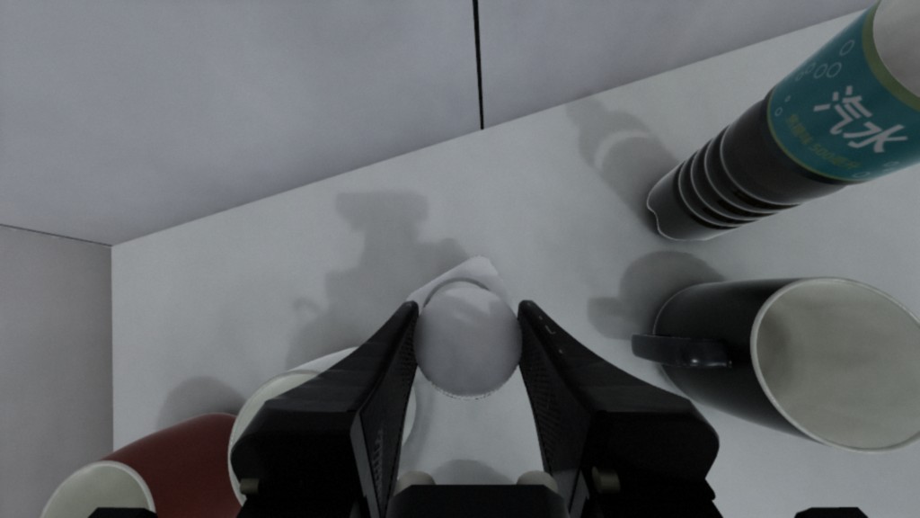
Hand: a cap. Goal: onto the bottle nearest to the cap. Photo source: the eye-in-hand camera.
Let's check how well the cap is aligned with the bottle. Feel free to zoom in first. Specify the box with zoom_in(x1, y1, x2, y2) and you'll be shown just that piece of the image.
zoom_in(400, 230, 610, 440)
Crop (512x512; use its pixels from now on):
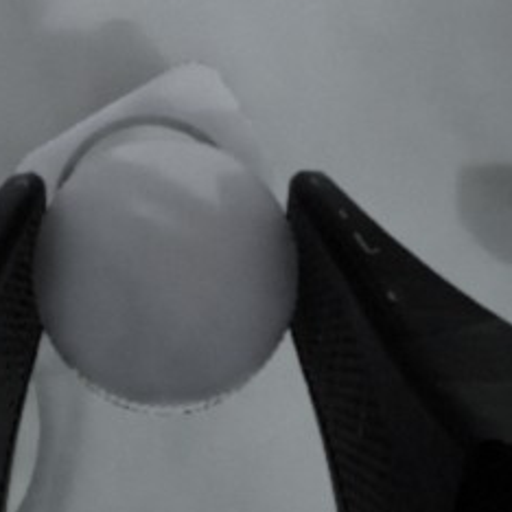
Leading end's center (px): (164, 281)
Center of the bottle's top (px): (147, 211)
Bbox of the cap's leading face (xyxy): [43, 166, 285, 415]
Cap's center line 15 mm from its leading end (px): (165, 261)
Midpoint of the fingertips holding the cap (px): (164, 215)
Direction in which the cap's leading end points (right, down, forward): [0.01, 0.47, 0.88]
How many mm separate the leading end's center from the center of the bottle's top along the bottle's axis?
Unclear from nearly end-on: probably 4 to 19 mm. A side view would settle it.
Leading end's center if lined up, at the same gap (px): (141, 211)
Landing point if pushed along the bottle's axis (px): (168, 277)
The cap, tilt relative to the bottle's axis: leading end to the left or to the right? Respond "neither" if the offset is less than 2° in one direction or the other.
Left
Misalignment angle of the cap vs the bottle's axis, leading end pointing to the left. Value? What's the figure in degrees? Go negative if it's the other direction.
5.3
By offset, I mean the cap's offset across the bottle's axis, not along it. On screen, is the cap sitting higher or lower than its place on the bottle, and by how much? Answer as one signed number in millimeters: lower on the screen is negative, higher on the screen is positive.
-12 mm
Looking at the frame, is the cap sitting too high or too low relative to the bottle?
Too low
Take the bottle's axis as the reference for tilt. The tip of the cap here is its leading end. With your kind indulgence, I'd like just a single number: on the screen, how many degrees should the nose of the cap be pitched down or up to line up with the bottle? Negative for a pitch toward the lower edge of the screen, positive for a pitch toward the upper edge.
+16.8°
